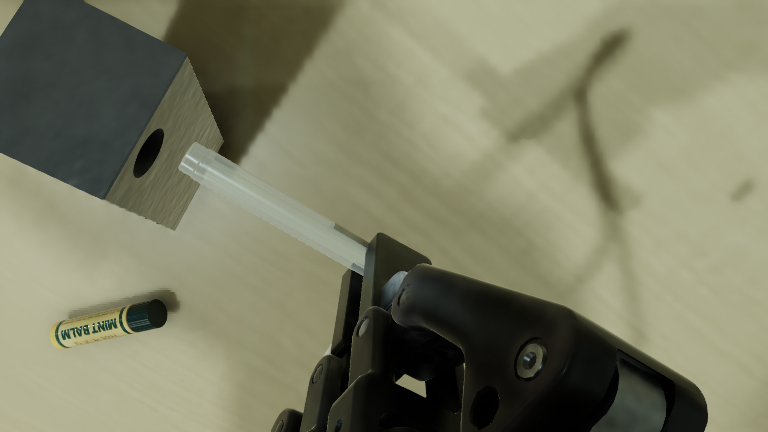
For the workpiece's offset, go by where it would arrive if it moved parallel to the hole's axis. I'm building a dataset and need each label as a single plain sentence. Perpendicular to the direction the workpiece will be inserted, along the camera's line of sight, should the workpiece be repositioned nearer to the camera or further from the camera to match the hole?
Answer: It should be repositioned further from the camera.

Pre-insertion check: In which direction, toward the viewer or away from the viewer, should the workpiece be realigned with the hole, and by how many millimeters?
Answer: Away from the viewer, 3 mm

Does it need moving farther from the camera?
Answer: Yes.

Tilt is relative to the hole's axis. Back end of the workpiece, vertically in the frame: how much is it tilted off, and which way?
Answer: 4.5°, down

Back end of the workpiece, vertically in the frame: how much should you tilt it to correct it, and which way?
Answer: 4.5°, up

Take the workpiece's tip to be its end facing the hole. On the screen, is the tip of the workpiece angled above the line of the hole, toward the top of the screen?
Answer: Yes

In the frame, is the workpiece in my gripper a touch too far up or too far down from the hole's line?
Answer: up

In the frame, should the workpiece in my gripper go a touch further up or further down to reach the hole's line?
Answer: down

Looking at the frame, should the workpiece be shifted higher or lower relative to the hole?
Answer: Lower

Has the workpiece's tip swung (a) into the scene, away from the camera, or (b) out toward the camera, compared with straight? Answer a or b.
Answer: b

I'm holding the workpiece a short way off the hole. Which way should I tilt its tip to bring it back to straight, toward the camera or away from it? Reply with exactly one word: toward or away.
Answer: away
